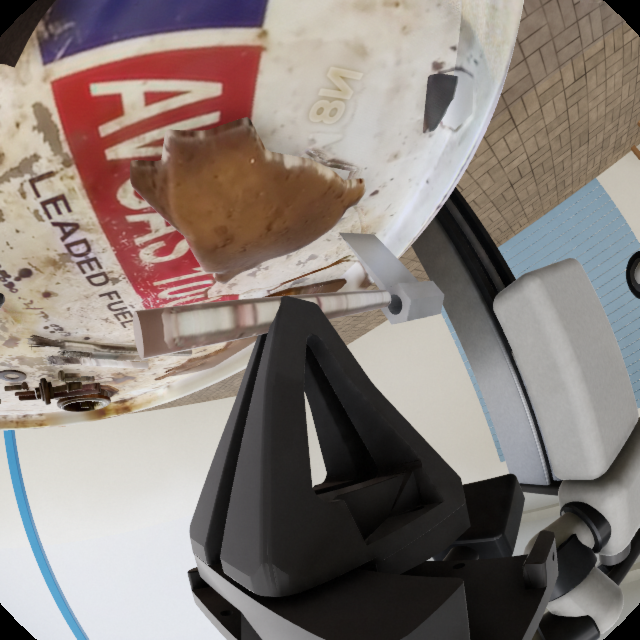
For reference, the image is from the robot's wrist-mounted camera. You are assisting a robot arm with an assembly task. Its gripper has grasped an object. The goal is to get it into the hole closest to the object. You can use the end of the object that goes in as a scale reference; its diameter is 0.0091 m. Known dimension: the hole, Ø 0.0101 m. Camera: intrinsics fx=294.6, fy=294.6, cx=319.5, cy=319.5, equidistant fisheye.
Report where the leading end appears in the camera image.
(384, 298)

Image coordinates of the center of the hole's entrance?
(394, 304)

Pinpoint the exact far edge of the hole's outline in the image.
(387, 305)

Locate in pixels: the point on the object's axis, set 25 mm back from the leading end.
(352, 302)

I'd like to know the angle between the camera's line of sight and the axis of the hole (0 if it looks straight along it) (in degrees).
44

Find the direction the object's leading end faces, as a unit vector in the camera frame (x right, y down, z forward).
[0.69, -0.13, 0.71]

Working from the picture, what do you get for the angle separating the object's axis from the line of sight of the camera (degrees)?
32

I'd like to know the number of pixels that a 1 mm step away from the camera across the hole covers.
1.5

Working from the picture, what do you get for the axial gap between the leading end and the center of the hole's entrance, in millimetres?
4.5

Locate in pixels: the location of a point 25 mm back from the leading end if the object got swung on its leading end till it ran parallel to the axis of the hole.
(342, 303)

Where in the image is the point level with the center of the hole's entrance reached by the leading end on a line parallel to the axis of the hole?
(390, 297)

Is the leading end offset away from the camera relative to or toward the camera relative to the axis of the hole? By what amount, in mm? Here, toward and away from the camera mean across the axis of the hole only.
2.0 mm away

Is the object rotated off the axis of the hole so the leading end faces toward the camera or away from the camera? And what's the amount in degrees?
14° away

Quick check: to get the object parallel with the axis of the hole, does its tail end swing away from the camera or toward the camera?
away

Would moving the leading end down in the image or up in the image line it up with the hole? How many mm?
3.6 mm down

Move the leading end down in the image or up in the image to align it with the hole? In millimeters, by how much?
3.6 mm down
